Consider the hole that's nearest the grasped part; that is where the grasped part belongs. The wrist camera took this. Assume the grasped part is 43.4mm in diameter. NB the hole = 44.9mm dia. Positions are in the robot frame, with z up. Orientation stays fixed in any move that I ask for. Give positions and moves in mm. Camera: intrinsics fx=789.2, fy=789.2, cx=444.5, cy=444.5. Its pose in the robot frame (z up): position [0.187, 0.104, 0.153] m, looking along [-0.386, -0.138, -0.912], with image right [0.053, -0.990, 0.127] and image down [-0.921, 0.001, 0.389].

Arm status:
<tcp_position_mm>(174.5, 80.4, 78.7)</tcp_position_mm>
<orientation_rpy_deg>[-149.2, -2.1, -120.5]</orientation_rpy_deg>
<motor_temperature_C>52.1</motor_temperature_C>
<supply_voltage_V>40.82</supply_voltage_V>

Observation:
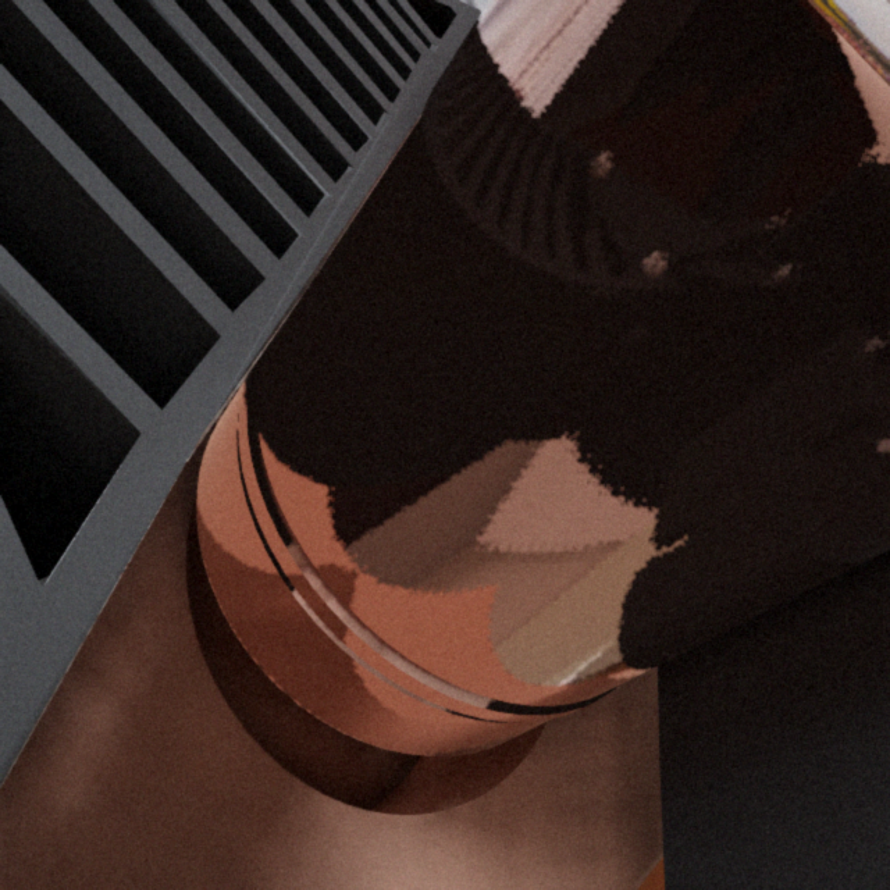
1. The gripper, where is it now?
(174.5, 80.4, 78.7)

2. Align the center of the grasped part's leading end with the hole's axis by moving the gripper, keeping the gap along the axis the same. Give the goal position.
(172.3, 78.8, 80.0)

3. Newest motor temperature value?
52.1 C
